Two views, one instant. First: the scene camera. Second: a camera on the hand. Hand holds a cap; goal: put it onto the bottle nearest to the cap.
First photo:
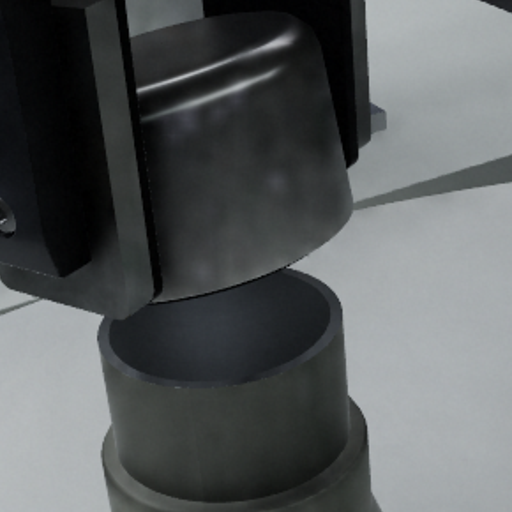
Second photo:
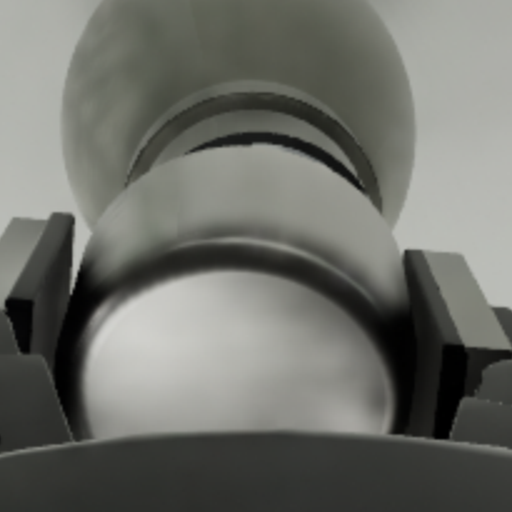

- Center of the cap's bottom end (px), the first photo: [203, 249]

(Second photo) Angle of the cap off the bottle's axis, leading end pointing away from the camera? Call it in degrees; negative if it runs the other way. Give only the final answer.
-10

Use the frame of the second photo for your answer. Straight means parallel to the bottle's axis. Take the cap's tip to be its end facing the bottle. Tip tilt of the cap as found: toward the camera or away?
As found, the tip is tilted 10° toward the camera.
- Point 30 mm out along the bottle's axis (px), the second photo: [265, 328]
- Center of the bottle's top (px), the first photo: [217, 320]
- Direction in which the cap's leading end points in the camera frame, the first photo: [0.29, 0.89, 0.36]
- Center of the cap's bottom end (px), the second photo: [243, 293]

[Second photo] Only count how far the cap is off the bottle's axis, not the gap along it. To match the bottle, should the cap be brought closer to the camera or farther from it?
Closer
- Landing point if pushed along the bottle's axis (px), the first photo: [211, 311]
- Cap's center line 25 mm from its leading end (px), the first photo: [155, 63]
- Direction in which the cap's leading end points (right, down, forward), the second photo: [-0.02, -0.39, 0.92]
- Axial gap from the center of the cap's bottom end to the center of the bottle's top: 9 mm
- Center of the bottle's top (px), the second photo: [256, 256]
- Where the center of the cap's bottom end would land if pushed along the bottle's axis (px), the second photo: [241, 272]
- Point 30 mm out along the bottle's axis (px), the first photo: [191, 106]

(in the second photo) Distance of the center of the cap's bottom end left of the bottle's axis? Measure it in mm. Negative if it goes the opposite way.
+2

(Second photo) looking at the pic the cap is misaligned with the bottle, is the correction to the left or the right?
to the right

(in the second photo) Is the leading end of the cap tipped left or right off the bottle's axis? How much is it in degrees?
Right, 4°
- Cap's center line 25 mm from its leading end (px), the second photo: [237, 400]
